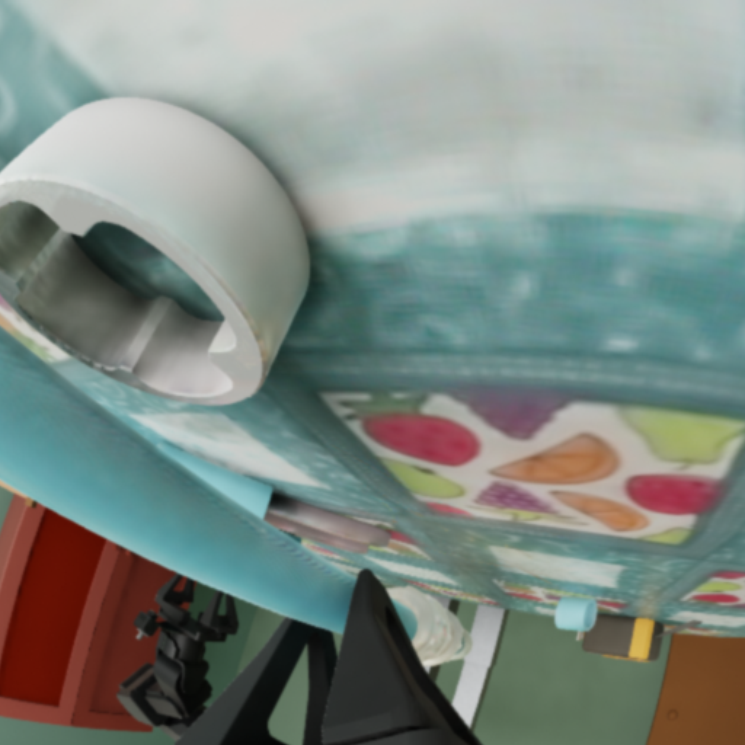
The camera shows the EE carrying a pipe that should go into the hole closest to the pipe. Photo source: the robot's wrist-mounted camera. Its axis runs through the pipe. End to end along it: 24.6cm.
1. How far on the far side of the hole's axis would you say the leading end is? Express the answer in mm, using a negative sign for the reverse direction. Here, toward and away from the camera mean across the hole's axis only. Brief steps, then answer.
Leading end at (396, 627), hole at (396, 621)
Gap along the axis ≈ 8.3 mm
Pushed straight in, it lands at (401, 629)
Its miss has a component of 8.3 px toward the camera
Scale that way ≈ 1.99 px/mm
Offset = 8.3 / 1.99 = 4.2 mm
Answer: -4.2

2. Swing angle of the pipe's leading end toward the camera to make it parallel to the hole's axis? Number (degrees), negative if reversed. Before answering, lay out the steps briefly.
Leading end at (396, 627)
50 mm back along its center line: (345, 604)
If it were straight, that would be at (357, 610)
The difference has a component of 14.2 px away from the camera
At about 2.58 px/mm, that's 14.2 / 2.58 = 5.5 mm
Its back end leans asin(5.5 / 50) = 6° that way, so its leading end points toward the camera
Answer: -6
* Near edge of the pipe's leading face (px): (416, 635)
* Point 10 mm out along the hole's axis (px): (389, 618)
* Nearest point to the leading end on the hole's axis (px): (391, 619)
